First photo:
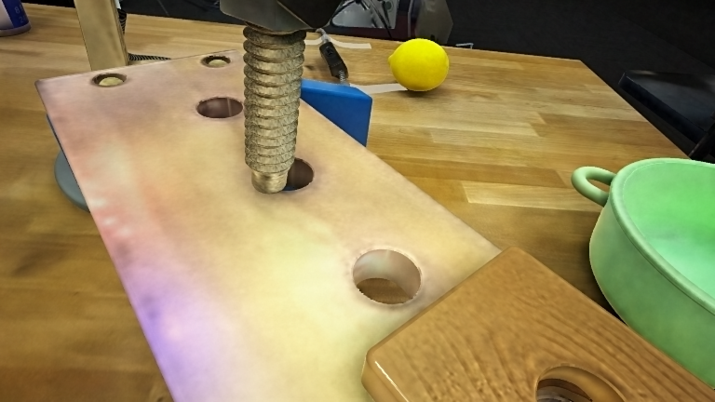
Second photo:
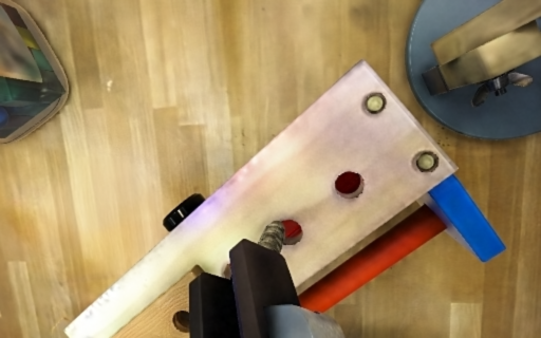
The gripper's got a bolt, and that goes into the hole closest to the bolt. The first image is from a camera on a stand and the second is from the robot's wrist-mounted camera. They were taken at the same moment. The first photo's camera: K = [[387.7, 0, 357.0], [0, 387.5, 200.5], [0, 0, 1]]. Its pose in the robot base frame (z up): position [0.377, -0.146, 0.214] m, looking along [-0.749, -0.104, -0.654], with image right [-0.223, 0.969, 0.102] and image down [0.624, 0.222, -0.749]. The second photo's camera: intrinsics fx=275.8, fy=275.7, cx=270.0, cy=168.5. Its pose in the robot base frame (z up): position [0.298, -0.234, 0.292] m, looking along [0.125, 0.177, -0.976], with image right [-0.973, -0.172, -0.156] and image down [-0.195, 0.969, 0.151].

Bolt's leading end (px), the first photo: (268, 183)
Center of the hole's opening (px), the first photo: (286, 172)
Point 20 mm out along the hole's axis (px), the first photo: (284, 103)
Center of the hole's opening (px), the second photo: (289, 232)
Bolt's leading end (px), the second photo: (277, 227)
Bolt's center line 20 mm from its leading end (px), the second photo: (269, 245)
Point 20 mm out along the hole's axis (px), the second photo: (285, 248)
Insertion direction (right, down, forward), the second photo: [0.16, -0.15, 0.98]
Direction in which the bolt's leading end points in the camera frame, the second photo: [0.20, -0.23, 0.95]
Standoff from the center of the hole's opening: 0.9 mm
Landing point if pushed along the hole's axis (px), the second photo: (277, 226)
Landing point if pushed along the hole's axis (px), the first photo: (269, 186)

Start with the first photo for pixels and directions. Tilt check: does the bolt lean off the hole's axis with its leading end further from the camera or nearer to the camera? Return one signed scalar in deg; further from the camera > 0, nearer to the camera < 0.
3.4

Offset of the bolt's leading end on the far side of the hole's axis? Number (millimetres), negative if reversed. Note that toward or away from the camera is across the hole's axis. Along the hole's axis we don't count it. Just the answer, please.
-5.4

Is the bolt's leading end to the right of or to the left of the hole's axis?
Left

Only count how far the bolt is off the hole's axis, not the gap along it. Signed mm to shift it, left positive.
-4.5 mm

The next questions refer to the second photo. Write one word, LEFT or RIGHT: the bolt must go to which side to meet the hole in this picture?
RIGHT

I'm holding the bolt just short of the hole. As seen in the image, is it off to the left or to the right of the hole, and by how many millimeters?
To the left, 6.9 mm

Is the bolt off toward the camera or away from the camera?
toward the camera
